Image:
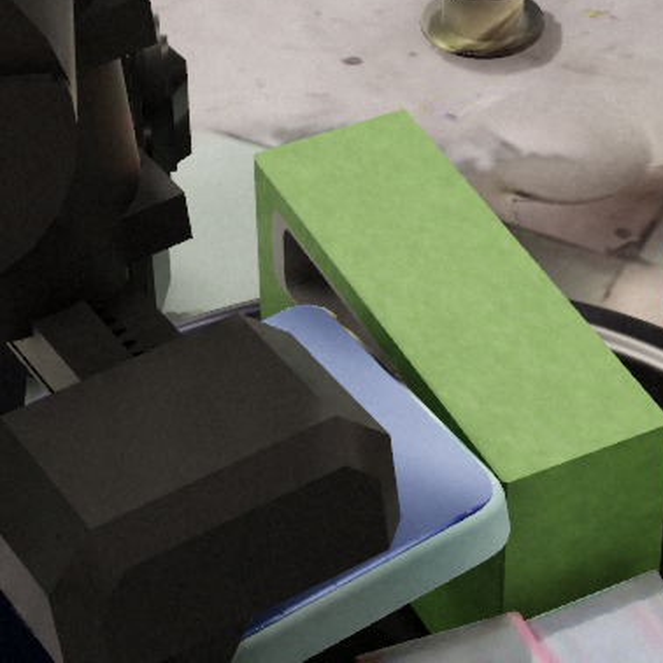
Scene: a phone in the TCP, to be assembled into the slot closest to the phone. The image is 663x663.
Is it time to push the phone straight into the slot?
No. Tilt the phone's back end 8 degrees toward the top of the picture, pivoting on its leading end. Roll it 4 degrees clockwise, as seen from its back end. Move the phone 12.2 mm toward the top of the picture and 31.6 mm away from the viewer. Then slide it straight in.
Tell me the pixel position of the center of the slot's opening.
(368, 368)
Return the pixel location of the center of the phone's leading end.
(417, 410)
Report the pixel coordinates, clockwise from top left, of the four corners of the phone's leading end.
(324, 298), (509, 485), (517, 531), (334, 343)
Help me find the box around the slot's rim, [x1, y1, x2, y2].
[282, 222, 462, 524]
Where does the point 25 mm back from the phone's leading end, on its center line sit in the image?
(315, 464)
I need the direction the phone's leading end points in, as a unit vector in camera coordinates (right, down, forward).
[0.83, -0.43, 0.36]
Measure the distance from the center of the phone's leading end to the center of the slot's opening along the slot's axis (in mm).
3.7
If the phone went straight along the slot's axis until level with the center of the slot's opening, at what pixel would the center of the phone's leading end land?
(433, 405)
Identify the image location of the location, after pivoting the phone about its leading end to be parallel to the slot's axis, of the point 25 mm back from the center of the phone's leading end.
(310, 448)
